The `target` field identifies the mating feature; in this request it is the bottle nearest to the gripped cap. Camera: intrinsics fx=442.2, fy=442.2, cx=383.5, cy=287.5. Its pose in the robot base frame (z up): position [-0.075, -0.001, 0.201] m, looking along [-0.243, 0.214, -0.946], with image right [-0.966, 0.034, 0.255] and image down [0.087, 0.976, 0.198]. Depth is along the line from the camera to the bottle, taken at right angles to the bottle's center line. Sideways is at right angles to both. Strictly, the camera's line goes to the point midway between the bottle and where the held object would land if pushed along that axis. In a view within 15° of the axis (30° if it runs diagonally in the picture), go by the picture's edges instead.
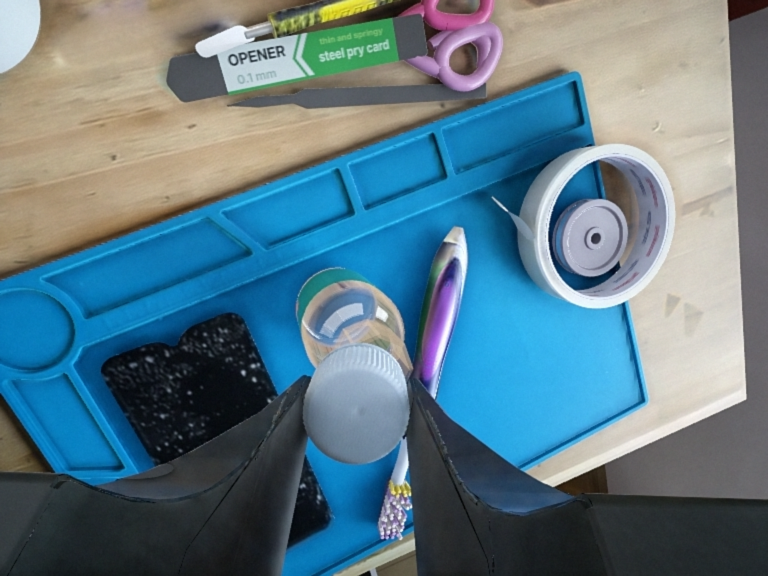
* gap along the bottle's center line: 6 mm
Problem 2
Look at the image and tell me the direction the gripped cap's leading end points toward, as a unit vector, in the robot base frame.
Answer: [-0.24, 0.10, -0.97]
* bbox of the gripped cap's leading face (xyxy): [311, 342, 405, 433]
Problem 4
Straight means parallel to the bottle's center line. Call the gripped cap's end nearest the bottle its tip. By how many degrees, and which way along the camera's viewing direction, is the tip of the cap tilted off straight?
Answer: 11° away from the camera
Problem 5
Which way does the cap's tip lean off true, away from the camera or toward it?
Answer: Away
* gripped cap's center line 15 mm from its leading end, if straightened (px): (368, 408)
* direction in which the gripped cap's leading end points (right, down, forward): [-0.02, -0.11, 0.99]
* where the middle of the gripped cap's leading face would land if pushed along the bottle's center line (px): (355, 381)
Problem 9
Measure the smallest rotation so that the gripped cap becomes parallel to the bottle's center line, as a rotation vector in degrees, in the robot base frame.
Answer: [-6, -14, 0]
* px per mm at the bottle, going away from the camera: 2.6
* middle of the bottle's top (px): (377, 370)
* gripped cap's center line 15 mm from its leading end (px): (357, 404)
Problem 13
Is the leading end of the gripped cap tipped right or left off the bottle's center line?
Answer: right
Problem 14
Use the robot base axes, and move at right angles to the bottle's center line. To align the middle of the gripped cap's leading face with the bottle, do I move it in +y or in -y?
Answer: -y
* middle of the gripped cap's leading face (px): (358, 388)
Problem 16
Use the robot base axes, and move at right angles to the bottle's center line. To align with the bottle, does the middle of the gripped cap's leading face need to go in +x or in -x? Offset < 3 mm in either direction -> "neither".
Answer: -x
